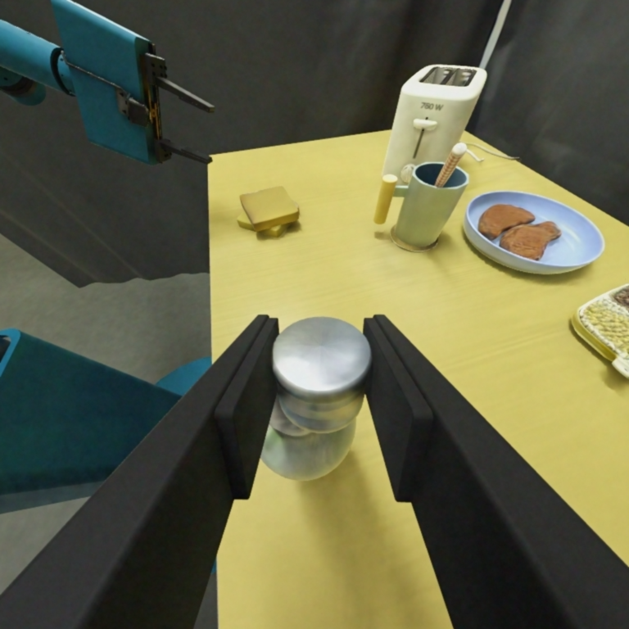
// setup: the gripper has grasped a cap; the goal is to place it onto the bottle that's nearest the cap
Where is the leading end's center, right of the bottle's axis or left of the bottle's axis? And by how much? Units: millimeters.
Right, 10.7 mm
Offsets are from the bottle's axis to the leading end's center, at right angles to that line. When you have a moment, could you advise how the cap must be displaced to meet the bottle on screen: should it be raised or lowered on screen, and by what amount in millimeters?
Raised, 1.4 mm
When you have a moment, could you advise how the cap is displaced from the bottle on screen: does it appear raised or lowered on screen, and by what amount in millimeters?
Lowered, 1.4 mm
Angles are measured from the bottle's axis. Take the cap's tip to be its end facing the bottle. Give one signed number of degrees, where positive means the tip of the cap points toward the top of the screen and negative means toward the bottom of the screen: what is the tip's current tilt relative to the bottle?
-20
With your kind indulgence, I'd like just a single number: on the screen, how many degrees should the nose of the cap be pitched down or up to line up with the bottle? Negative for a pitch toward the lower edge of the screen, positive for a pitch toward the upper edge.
+20°
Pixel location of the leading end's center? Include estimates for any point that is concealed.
(321, 391)
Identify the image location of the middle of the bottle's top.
(292, 392)
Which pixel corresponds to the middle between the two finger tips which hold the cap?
(320, 346)
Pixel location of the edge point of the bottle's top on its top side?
(294, 358)
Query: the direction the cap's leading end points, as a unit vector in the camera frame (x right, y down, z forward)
[0.02, 0.79, 0.61]
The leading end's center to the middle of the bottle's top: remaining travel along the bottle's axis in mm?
Unclear from nearly end-on: roughly 5 to 16 mm. A side view would settle it.
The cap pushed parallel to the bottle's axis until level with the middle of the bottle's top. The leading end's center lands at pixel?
(320, 395)
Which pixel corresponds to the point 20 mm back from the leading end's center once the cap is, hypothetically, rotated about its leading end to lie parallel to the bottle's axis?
(321, 373)
